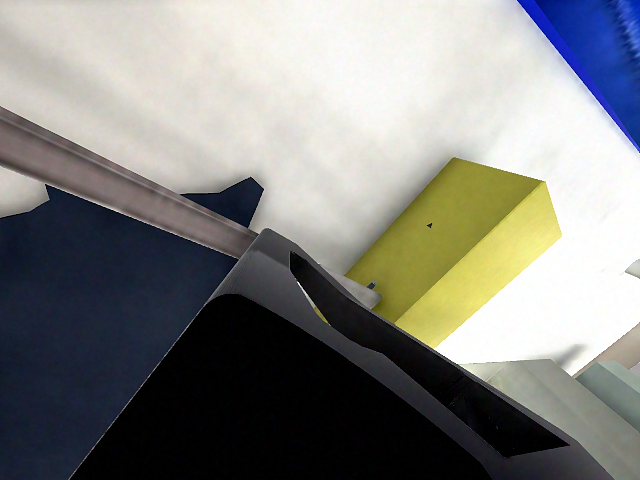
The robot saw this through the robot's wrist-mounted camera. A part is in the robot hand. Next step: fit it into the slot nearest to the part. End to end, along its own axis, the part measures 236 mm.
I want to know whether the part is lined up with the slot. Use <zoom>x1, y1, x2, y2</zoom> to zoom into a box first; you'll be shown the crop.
<zoom>330, 270, 430, 370</zoom>
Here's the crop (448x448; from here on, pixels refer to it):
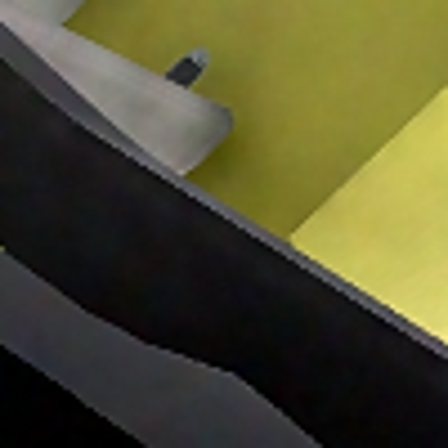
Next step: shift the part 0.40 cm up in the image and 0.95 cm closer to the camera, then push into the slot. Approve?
Not yet. That move goes the wrong way. Tilt the part's rear end 2° up in the image and 5° farther from the camera, pivoting on its leading end. Move the part 0.40 cm up in the image and 0.95 cm farther from the camera. Then guide it straight in.
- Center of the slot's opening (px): (167, 89)
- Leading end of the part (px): (205, 146)
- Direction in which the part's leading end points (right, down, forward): [0.68, 0.40, 0.62]
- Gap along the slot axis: 0.03 cm
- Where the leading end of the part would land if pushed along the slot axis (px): (206, 147)
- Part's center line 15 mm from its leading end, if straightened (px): (128, 105)
